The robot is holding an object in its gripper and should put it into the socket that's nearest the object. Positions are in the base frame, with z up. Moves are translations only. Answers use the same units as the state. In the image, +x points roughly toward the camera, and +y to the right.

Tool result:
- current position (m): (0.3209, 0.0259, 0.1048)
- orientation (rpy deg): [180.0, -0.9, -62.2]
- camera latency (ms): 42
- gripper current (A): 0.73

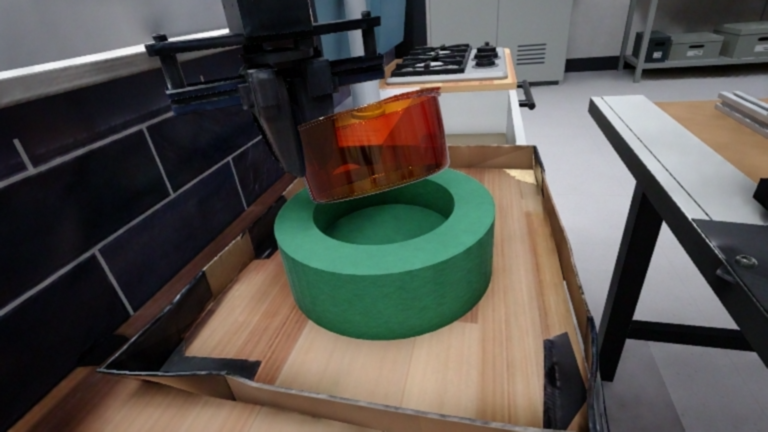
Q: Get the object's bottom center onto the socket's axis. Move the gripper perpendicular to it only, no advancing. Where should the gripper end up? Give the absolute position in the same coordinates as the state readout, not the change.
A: (0.3181, 0.0254, 0.1048)

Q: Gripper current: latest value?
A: 0.73 A

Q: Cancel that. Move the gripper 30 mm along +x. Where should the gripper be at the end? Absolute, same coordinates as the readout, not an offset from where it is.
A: (0.3509, 0.0259, 0.1048)
